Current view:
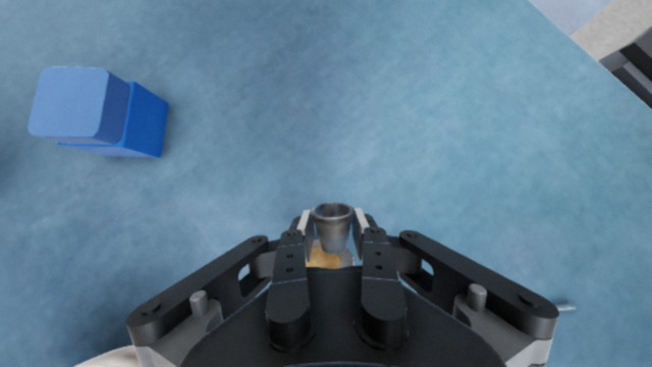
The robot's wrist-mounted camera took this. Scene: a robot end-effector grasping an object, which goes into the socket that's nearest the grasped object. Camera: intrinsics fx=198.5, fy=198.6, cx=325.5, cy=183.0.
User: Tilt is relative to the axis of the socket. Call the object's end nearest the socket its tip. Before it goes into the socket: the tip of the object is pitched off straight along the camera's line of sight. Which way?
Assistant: Toward the lens
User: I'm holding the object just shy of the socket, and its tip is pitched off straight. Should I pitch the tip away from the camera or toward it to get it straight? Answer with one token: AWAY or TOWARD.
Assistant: AWAY
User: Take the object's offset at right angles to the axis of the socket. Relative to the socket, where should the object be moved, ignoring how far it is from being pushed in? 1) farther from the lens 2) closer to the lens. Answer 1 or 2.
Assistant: 2
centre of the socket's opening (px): [319, 260]
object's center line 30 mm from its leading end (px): [332, 211]
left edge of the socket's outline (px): [300, 262]
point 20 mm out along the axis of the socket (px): [317, 238]
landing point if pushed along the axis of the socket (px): [334, 249]
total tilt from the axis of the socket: 8°
